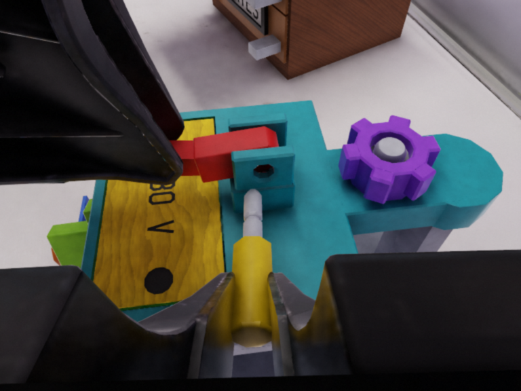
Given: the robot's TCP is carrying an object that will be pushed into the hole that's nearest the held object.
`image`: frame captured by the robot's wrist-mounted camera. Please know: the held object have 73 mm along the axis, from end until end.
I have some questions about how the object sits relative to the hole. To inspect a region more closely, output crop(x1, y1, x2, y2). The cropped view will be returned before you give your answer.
crop(180, 130, 310, 260)
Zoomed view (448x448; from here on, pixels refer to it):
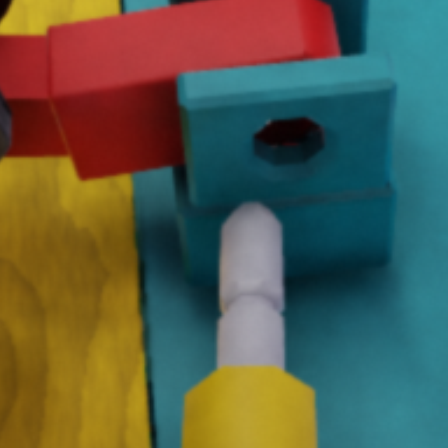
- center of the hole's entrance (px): (290, 149)
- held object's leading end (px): (252, 215)
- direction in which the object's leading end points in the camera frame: [-0.01, -0.66, 0.75]
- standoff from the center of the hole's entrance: 4 mm
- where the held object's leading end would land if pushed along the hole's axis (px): (249, 194)
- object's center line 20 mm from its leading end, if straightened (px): (266, 341)
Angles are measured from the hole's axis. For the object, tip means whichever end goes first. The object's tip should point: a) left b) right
a
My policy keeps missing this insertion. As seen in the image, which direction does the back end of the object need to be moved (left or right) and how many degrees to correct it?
Right, 4 degrees
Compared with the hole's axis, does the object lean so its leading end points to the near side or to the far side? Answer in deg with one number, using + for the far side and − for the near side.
13
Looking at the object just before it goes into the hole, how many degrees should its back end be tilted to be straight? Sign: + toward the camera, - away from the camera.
-13°
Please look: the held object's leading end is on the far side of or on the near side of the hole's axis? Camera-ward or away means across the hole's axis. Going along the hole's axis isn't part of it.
far side
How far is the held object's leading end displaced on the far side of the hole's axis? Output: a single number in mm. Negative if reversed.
9
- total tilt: 14°
